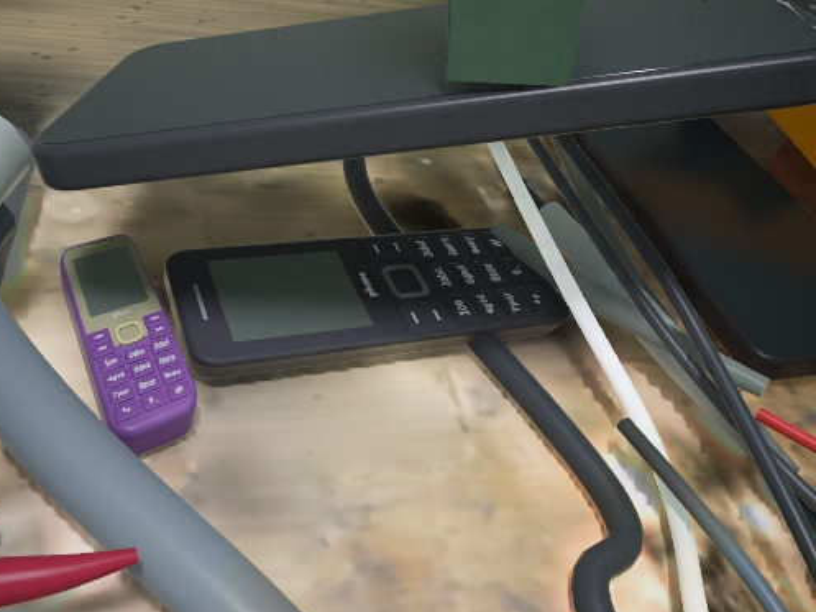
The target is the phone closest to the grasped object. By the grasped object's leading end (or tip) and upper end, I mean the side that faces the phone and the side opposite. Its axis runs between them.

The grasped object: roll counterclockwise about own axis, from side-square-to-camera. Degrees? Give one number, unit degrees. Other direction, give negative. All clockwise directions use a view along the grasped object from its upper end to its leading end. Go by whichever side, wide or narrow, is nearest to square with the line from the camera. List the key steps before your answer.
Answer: Across its leading end, its midline runs from [97, 129] to [784, 43]
Square to the camera, that would run from [90, 138] to [774, 36]
So it's rolled about 4° clockwise
So: -4
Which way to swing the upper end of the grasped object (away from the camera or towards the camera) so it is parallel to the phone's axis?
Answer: towards
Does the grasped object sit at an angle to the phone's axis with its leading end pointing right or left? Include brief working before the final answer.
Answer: Leading end at [421, 89]
10 mm back along its center line: [416, 46]
If it were straight, that would be at [430, 49]
The difference has a component of 14.2 px left
At about 4.33 px/mm, that's 14.2 / 4.33 = 3.3 mm
Its upper end leans asin(3.3 / 10) = 19° that way, so its leading end points right
So: right
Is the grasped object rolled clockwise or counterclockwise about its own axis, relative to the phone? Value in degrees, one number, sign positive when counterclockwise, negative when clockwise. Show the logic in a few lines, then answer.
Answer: Across its leading end, its midline runs from [97, 129] to [784, 43]
Matched to the phone, that would run from [71, 181] to [714, 11]
So it's rolled about 22° clockwise
So: -22
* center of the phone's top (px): [366, 283]
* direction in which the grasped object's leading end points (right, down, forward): [0.14, 0.81, 0.57]
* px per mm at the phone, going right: 3.4
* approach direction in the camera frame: [-0.18, 0.72, 0.67]
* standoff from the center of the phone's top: 63.6 mm
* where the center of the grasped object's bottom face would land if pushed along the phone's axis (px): [378, 286]
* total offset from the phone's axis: 3.9 mm
